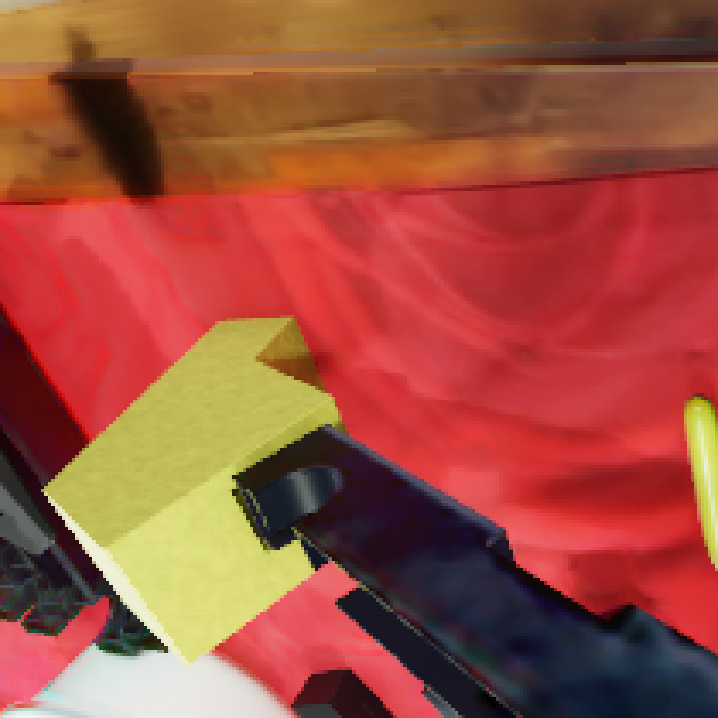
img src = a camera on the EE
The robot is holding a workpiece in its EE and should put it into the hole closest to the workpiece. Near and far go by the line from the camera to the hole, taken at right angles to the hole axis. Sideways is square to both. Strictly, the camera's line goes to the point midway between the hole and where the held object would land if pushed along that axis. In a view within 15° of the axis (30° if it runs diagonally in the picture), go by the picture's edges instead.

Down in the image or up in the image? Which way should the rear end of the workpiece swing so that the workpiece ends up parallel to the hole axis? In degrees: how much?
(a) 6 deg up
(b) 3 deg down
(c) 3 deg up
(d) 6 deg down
c
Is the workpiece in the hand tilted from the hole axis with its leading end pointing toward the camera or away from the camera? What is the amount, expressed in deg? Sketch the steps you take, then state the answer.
Leading end at (295, 482)
50 mm back along its center line: (392, 553)
If it were straight, that would be at (407, 550)
The difference has a component of 10.6 px toward the camera
At about 3.23 px/mm, that's 10.6 / 3.23 = 3.3 mm
Its rear end leans asin(3.3 / 50) = 4° that way, so its leading end points away from the camera
Answer: 4 deg away
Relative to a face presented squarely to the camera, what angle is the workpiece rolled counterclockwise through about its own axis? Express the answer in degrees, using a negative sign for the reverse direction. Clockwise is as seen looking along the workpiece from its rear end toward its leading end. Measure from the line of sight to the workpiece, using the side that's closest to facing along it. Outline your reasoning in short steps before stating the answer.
Across its leading end, its midline runs from (248, 510) to (340, 455)
Square to the camera, that would run from (262, 525) to (328, 439)
So it's rolled about 25° clockwise
Answer: -25
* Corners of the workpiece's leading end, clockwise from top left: (231, 476), (327, 422), (353, 487), (264, 541)
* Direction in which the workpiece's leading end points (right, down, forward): [-0.58, -0.37, 0.72]
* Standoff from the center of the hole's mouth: 2.7 mm
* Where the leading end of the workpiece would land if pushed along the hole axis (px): (290, 479)
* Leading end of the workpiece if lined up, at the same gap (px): (299, 494)
